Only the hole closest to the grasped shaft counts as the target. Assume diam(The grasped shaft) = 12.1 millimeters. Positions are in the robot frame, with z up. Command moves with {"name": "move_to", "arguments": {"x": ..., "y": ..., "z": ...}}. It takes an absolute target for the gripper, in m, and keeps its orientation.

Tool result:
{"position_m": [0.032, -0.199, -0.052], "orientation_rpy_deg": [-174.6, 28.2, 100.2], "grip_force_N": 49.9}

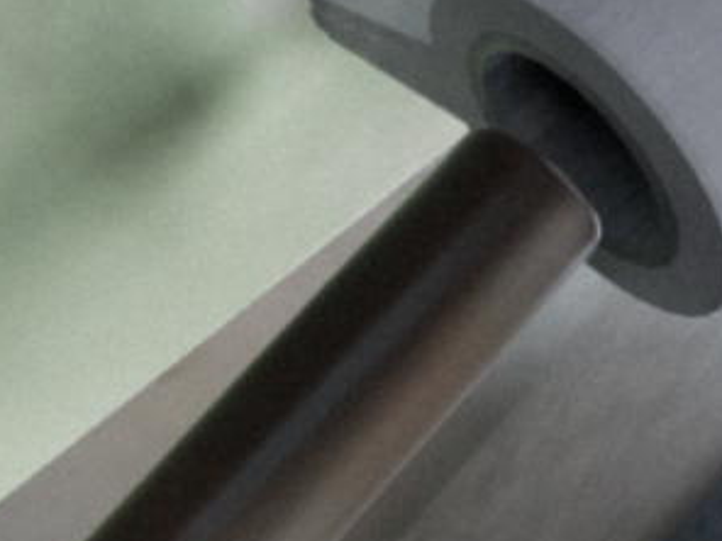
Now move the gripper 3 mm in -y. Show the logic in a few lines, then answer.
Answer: Now at [0.032, -0.199, -0.052]
Move by [0.000, -0.003, 0.000]
x: 0.032 + 0.000 = 0.032
y: -0.199 - 0.003 = -0.202
z: -0.052 + 0.000 = -0.052
Answer: {"name": "move_to", "arguments": {"x": 0.032, "y": -0.202, "z": -0.052}}
